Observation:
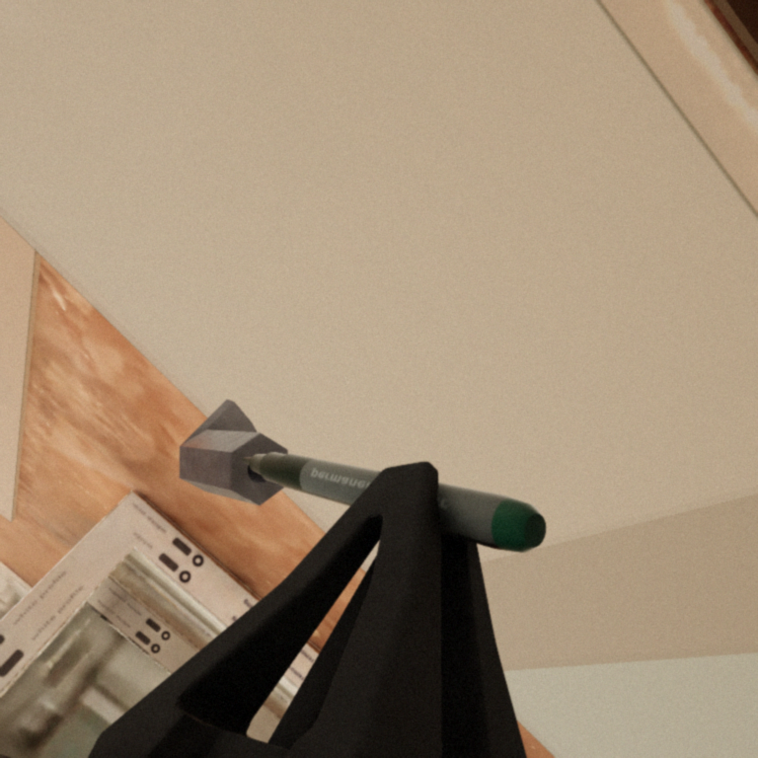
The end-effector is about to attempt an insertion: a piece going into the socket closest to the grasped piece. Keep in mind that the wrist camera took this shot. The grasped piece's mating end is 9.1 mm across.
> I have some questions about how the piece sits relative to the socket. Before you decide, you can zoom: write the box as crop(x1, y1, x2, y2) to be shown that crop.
crop(190, 390, 310, 510)
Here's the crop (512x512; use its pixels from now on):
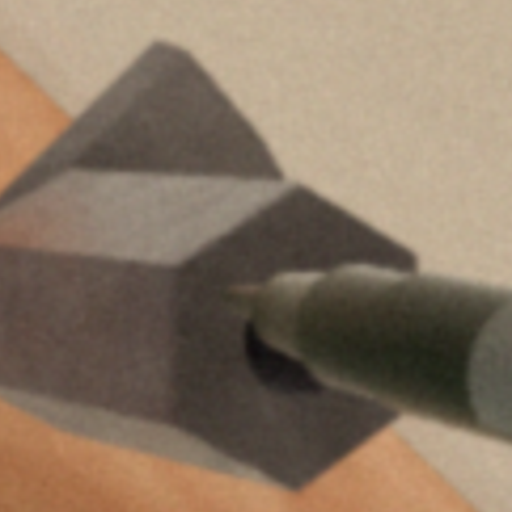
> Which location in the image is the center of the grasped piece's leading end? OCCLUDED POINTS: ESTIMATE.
x=224, y=295
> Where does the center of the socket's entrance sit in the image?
x=300, y=337
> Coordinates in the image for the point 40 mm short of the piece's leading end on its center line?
x=462, y=352
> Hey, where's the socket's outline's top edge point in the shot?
x=311, y=277
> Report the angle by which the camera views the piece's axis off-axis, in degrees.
24°
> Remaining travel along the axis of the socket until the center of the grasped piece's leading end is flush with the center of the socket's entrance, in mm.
4 mm
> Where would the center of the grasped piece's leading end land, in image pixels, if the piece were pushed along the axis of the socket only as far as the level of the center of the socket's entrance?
x=201, y=292
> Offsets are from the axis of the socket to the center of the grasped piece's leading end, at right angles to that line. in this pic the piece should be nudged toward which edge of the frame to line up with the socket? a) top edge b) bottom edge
b
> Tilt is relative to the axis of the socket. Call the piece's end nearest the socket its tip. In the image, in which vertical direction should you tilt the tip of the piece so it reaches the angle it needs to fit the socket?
Down
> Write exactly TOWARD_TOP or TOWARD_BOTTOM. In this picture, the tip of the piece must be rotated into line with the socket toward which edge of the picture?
TOWARD_BOTTOM
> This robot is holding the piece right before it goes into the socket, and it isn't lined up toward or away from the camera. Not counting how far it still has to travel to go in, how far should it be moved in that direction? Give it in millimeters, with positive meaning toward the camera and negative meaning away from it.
-10 mm
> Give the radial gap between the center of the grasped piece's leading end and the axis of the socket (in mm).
10 mm
